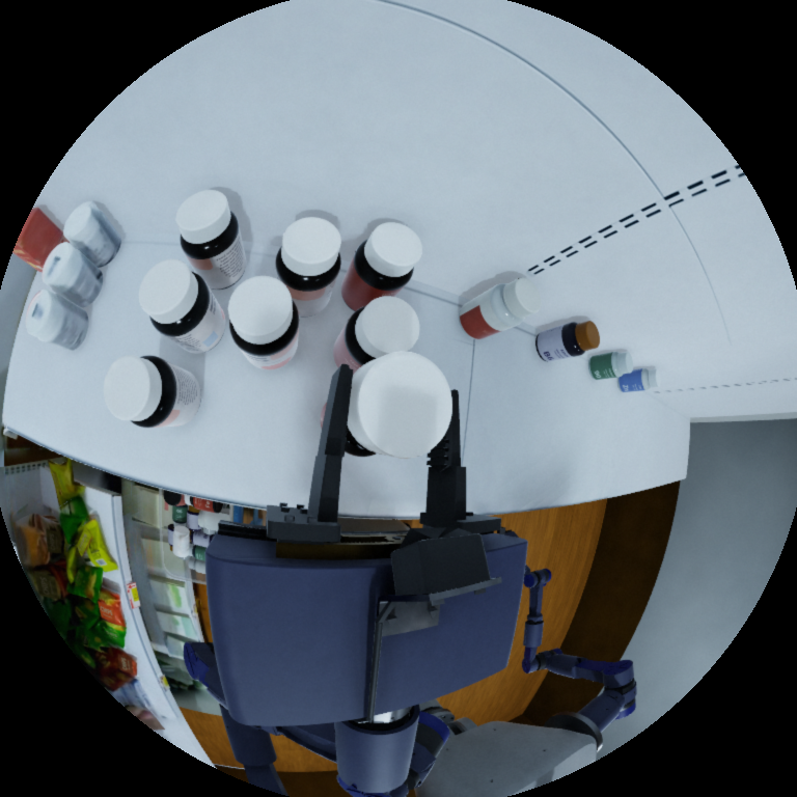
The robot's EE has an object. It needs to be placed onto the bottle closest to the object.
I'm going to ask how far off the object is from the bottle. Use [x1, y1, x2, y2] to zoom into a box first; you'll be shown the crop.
[220, 300, 440, 520]
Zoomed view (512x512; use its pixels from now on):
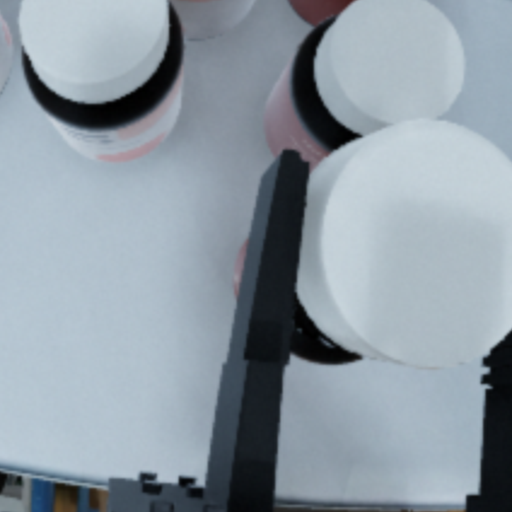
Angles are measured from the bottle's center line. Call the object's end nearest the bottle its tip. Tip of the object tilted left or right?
Left
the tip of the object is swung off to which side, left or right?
left
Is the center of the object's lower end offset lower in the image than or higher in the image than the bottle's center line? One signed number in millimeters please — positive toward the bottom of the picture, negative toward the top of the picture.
-8.6
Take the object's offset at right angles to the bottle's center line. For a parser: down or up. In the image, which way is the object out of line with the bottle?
up
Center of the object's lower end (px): [398, 246]
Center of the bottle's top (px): [358, 283]
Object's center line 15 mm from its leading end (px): [431, 244]
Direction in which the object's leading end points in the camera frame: [-0.44, 0.06, 0.90]
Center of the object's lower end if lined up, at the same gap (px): [439, 287]
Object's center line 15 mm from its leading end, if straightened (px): [424, 243]
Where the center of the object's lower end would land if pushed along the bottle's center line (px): [328, 254]
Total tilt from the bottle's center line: 5°
